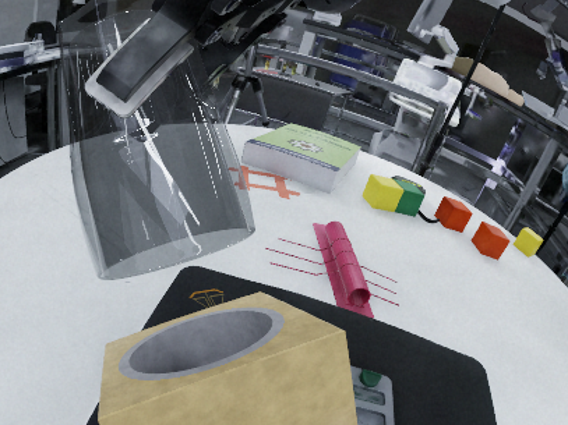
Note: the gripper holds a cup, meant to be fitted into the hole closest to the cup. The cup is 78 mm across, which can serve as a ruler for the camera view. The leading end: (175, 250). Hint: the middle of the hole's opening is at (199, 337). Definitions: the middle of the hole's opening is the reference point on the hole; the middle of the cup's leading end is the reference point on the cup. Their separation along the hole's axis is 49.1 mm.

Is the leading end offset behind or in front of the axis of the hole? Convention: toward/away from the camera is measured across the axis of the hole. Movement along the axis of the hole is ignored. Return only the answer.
In front

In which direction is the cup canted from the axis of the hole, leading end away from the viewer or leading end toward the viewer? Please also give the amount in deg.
Away, 4 degrees

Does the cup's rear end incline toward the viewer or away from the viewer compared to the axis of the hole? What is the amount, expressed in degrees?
Toward, 4 degrees

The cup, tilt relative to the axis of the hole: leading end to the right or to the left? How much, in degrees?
0 degrees

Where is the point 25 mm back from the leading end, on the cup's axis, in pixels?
(161, 200)

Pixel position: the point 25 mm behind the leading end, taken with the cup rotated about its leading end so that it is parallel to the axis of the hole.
(162, 200)

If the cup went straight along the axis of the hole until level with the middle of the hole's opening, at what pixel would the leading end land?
(202, 345)
